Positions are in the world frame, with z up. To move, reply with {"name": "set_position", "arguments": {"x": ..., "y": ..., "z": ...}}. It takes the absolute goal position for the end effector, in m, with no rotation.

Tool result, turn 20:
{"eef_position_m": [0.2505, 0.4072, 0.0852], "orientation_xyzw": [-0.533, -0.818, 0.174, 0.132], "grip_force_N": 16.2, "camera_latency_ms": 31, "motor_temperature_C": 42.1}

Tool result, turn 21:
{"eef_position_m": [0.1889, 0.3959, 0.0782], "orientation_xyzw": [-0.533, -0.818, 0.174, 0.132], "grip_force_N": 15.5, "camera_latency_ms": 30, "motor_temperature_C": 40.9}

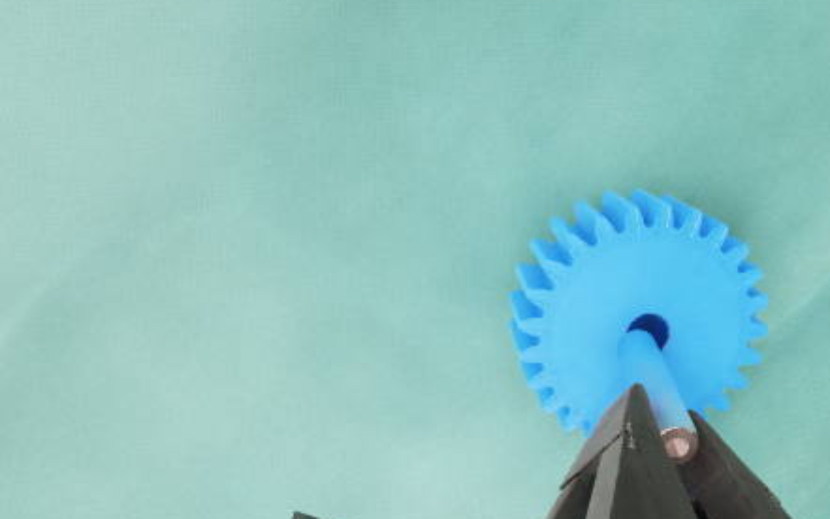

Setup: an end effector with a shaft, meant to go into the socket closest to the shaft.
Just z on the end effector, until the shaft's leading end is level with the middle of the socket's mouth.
{"name": "set_position", "arguments": {"x": 0.1889, "y": 0.3959, "z": 0.0720}}
